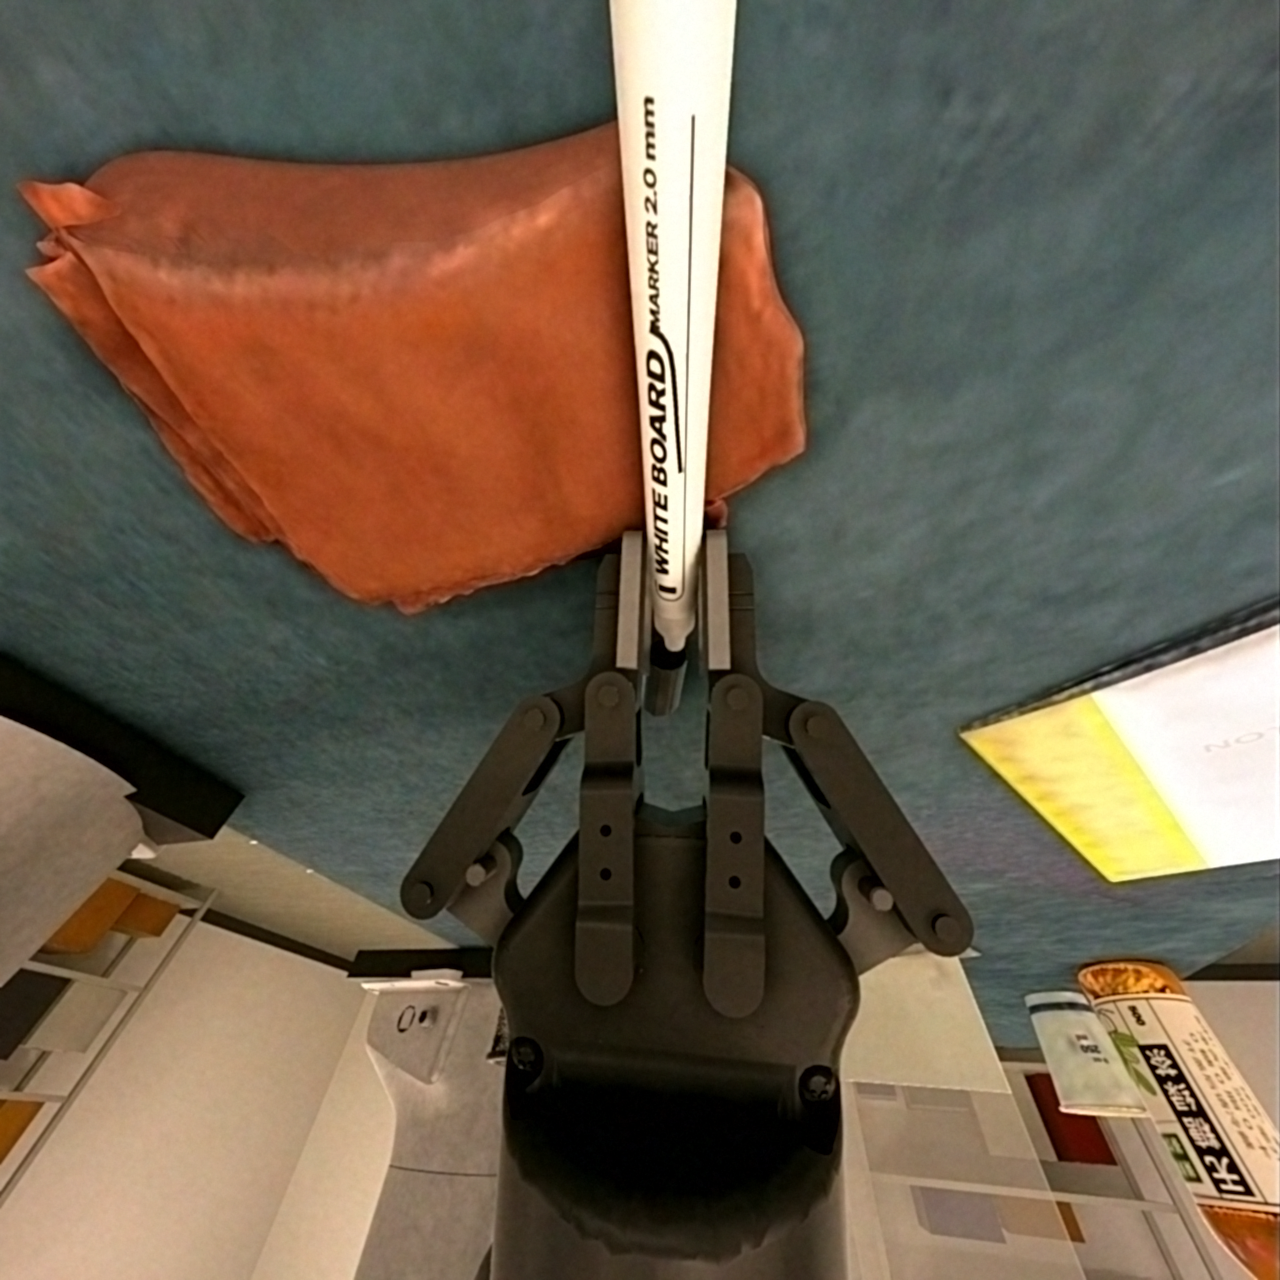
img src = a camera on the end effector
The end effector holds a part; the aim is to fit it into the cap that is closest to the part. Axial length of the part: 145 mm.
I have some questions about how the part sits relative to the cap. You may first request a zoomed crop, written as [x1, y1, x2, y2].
[610, 570, 730, 690]
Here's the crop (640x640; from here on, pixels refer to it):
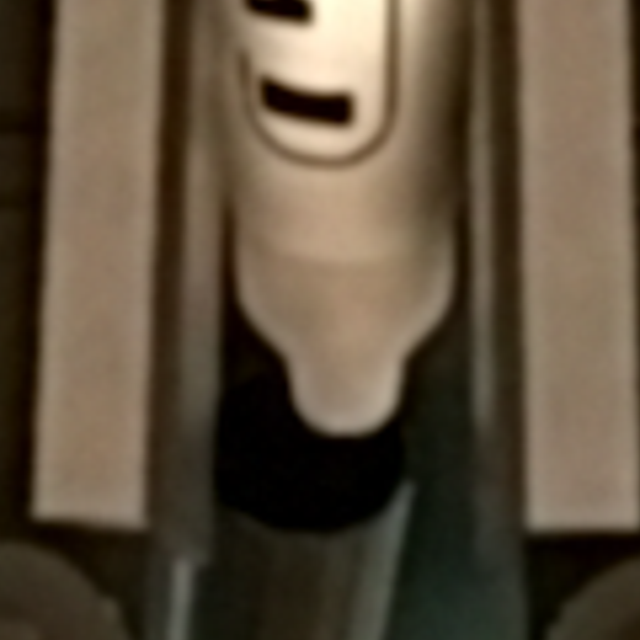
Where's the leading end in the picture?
(345,451)
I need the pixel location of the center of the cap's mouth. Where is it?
(301,449)
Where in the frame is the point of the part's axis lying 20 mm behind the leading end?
(344,244)
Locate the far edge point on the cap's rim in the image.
(313,376)
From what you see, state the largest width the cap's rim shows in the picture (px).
193 px
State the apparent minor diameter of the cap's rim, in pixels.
149 px
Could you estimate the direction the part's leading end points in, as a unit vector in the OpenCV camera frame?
[0.06, 0.64, 0.77]
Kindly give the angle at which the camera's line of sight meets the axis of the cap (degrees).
39 degrees
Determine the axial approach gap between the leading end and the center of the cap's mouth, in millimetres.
4 mm
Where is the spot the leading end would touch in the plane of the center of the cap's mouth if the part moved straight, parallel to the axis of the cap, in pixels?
(339,483)
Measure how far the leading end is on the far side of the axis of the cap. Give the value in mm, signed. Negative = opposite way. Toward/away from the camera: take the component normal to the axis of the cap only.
-2
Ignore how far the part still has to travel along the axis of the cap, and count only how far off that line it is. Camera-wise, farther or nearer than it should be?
Nearer
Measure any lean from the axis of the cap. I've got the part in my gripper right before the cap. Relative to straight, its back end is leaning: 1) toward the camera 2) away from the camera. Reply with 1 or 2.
1
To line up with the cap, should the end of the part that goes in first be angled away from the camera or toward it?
toward
